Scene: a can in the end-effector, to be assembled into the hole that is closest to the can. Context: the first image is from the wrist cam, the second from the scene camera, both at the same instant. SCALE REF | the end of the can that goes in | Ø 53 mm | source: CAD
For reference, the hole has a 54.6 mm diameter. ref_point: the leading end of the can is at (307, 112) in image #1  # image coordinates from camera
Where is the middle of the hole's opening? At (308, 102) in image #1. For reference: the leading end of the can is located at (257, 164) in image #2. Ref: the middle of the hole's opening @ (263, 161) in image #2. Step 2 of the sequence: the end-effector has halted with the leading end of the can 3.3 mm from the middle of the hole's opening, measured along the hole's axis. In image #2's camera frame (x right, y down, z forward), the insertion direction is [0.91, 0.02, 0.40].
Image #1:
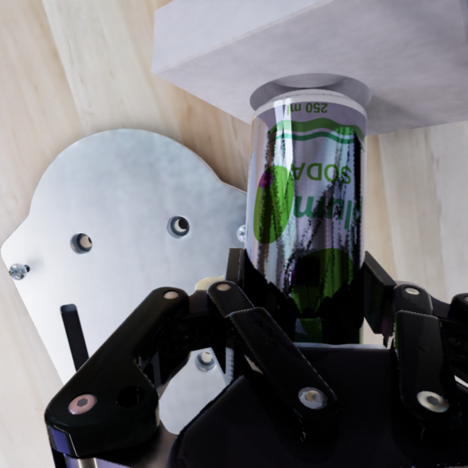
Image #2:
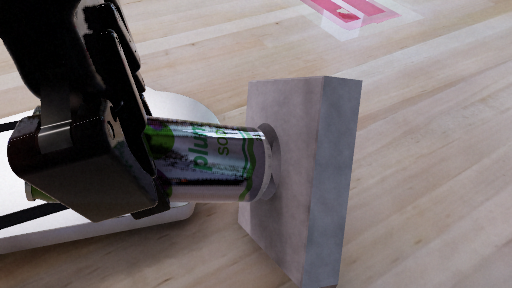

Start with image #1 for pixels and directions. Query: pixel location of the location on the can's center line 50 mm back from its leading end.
(303, 216)
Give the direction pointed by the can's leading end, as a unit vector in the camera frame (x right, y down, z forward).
[0.05, -0.99, 0.10]
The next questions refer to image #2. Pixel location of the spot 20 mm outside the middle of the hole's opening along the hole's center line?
(237, 161)
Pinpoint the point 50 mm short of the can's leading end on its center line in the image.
(189, 161)
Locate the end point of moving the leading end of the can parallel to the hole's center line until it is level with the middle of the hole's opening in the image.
(261, 164)
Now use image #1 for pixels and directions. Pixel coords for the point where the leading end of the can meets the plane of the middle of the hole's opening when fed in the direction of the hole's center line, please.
(307, 105)
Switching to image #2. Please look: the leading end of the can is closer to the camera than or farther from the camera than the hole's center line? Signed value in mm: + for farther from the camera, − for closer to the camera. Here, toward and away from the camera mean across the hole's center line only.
2.6
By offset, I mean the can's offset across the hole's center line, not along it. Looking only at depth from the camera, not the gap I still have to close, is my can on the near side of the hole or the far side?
It's on the far side.
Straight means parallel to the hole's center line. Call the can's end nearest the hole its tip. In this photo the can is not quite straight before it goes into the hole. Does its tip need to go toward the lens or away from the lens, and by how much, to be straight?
Toward the lens, 3°
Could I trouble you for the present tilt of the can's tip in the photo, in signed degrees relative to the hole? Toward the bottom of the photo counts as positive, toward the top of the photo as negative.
+3°
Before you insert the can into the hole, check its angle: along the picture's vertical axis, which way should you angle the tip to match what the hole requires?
Up
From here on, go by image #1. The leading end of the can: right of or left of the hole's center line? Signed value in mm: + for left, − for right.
0.4
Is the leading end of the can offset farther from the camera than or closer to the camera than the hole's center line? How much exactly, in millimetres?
farther, 3.7 mm
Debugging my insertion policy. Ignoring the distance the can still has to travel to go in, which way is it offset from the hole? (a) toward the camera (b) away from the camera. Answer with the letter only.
b
